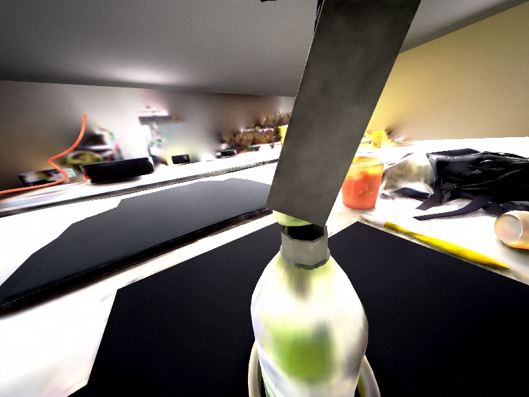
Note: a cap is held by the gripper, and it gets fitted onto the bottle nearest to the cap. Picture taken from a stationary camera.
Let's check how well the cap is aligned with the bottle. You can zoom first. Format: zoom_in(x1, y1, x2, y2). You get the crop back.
zoom_in(260, 180, 360, 280)
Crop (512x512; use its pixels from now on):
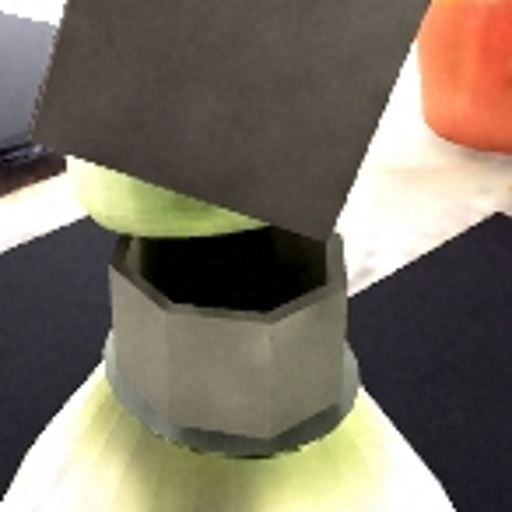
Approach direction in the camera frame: [0.09, 0.93, 0.36]

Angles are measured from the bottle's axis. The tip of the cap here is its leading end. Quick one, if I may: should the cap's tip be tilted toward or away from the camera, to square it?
Away

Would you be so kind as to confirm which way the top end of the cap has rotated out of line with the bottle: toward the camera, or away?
Away
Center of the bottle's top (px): [227, 249]

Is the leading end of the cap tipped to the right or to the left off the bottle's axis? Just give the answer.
Right

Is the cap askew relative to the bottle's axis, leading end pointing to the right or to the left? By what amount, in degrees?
9.9° right
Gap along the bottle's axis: 5 mm
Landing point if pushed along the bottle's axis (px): [219, 234]

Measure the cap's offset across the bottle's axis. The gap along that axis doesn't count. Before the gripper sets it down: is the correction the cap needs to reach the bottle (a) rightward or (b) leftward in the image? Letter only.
a

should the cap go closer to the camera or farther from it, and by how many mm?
closer to the camera, 3 mm

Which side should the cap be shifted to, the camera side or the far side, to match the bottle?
The camera side, 3 mm.
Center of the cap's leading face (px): [218, 189]
